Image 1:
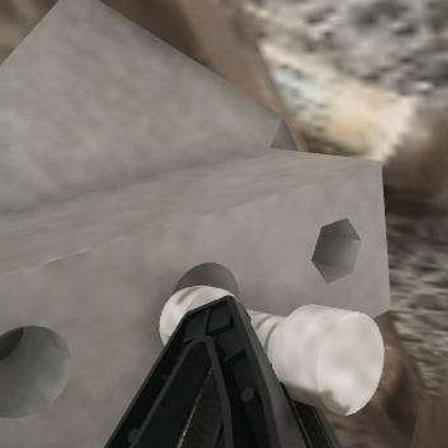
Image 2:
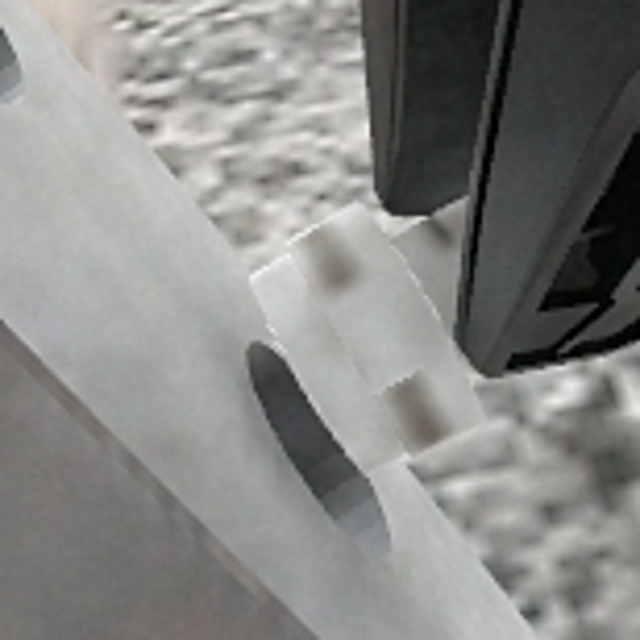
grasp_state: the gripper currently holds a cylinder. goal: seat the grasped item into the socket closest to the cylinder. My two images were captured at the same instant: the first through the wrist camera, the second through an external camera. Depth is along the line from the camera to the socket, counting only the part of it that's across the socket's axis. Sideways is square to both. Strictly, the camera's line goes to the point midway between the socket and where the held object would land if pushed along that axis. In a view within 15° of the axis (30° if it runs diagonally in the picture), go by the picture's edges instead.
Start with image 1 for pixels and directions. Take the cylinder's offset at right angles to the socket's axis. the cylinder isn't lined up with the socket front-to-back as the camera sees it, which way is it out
forward, toward the camera

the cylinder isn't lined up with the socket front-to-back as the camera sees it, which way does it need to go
back, away from the camera

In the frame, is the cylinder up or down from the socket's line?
It's down from the line in the frame.

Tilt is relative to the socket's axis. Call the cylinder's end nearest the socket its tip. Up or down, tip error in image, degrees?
Down 8°

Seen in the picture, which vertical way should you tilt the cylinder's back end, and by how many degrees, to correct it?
Down, 8°

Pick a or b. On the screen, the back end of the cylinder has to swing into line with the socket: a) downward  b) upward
a
